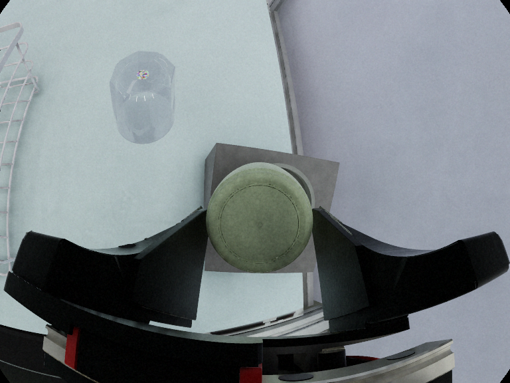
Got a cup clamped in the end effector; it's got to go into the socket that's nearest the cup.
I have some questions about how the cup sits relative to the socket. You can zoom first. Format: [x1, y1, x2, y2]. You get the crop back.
[160, 80, 390, 310]
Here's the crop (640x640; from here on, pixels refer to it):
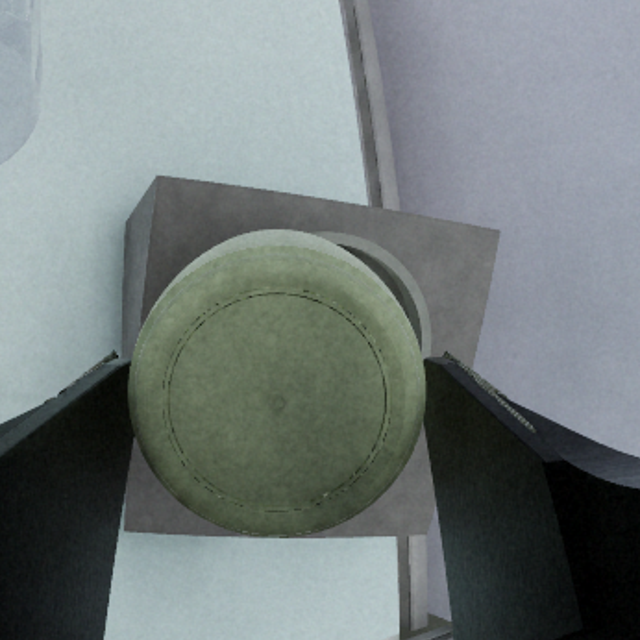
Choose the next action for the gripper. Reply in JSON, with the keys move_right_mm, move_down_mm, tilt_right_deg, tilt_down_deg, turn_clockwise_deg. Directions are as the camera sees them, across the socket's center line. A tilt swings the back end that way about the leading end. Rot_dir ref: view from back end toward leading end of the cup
{"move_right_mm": 19.1, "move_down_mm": 6.8, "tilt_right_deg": 12, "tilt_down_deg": 11, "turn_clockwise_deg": 0}
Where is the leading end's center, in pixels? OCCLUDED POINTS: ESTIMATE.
[277, 349]
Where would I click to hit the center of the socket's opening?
[320, 354]
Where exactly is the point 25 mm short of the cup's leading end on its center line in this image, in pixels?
[277, 358]
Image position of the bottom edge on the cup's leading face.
[276, 464]
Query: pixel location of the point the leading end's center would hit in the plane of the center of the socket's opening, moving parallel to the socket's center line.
[270, 339]
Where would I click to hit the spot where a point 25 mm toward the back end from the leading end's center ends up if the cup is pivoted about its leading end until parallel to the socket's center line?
[294, 372]
